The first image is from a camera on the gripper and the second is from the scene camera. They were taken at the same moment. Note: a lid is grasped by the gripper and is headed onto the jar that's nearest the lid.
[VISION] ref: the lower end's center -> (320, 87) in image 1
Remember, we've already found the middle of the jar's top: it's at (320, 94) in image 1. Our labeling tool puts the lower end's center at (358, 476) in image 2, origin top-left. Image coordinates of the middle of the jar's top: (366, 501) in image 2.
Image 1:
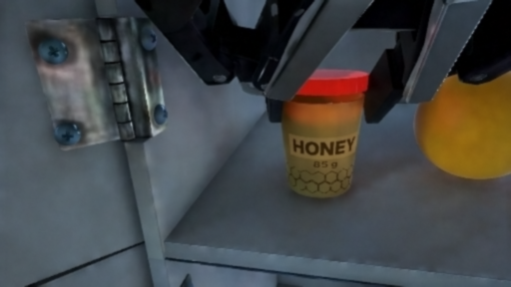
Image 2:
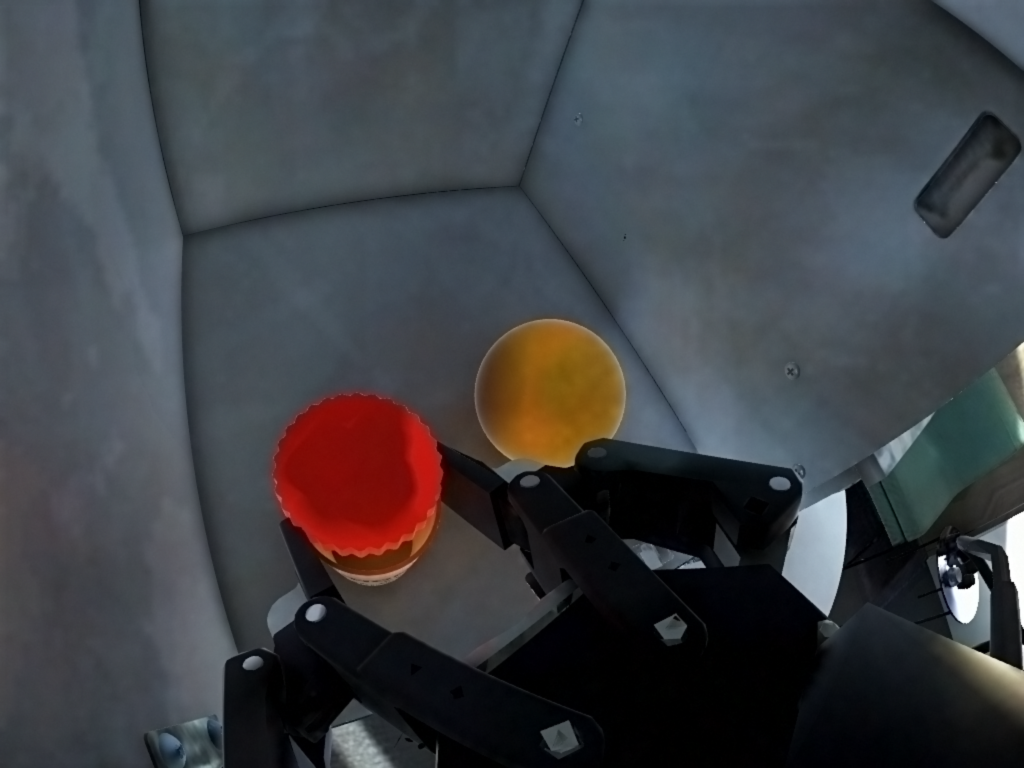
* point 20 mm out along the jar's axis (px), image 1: (321, 55)
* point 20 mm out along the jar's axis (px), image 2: (364, 477)
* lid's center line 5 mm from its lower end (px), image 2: (357, 469)
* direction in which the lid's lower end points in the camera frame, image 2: [-0.25, 0.56, 0.79]
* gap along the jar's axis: 2.1 mm
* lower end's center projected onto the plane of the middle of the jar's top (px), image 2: (358, 478)
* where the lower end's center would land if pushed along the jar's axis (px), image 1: (320, 91)
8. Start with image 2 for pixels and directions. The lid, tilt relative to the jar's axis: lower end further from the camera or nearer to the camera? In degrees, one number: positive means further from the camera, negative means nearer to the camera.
-2
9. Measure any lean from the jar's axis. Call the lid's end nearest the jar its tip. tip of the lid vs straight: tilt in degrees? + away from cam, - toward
-2°
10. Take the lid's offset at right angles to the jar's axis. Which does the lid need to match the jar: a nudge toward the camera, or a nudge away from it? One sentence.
It needs a nudge toward the camera.
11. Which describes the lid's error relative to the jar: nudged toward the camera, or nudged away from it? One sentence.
It's nudged away from the camera.
